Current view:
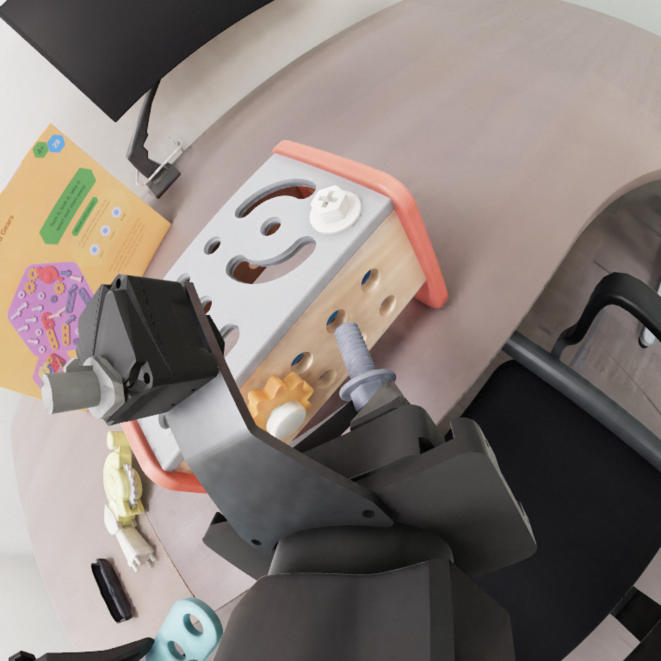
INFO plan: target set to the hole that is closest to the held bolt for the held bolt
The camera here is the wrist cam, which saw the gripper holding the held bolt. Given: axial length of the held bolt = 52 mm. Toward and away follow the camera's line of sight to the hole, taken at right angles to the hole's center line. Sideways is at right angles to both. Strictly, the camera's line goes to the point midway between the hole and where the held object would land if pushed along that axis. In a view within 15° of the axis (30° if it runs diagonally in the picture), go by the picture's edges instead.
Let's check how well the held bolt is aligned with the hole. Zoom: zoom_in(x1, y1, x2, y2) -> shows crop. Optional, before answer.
zoom_in(280, 250, 450, 420)
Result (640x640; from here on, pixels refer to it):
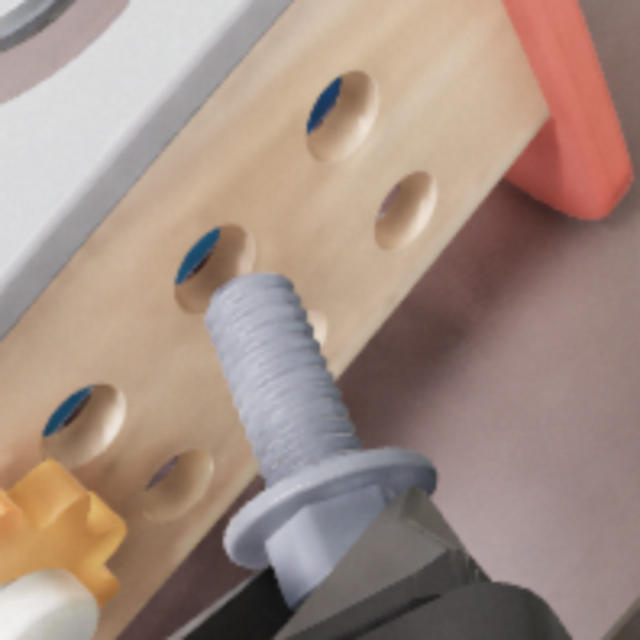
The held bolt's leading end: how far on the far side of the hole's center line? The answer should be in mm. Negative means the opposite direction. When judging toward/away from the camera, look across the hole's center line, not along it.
-4.2
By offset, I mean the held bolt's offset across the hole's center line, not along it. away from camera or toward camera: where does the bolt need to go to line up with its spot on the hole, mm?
away from camera, 4.2 mm
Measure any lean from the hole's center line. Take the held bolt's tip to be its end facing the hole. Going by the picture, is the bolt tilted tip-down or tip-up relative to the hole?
tip-up
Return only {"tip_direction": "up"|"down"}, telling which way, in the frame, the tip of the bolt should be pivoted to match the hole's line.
{"tip_direction": "down"}
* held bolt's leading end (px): (248, 293)
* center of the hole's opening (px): (215, 270)
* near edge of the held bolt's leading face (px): (226, 278)
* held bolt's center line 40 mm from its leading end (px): (333, 510)
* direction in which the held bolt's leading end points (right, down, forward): [-0.29, -0.80, 0.53]
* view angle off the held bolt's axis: 59°
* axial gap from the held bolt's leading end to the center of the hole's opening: 11.7 mm
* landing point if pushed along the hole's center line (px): (203, 259)
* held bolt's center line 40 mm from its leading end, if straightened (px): (425, 429)
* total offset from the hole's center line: 4.2 mm
